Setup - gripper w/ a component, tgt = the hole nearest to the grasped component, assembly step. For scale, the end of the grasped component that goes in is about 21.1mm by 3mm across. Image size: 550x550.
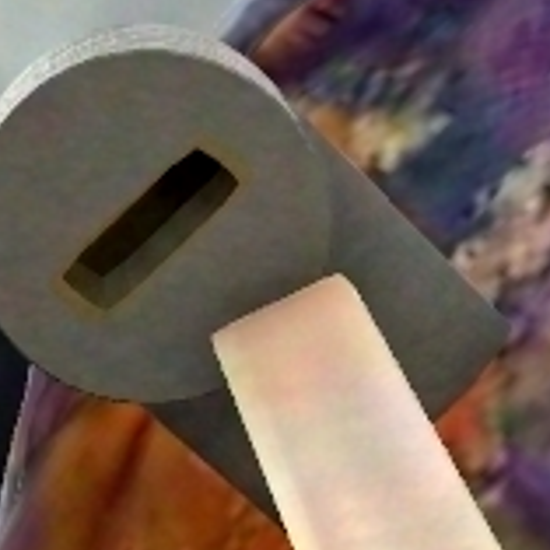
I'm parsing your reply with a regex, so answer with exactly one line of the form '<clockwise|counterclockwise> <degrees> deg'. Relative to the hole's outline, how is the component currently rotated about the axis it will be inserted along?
clockwise 20 deg
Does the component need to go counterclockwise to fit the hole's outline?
Yes
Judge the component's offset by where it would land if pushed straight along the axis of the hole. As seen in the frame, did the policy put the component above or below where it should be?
Below
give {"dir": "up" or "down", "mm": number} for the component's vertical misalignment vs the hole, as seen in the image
{"dir": "down", "mm": 11.3}
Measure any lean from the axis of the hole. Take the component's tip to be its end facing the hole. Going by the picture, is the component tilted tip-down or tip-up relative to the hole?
tip-up
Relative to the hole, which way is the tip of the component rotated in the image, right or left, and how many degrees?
Left, 5 degrees
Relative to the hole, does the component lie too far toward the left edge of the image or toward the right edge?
It lies too far toward the right edge.
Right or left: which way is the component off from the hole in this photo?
It's off to the right.
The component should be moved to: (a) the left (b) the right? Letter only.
a
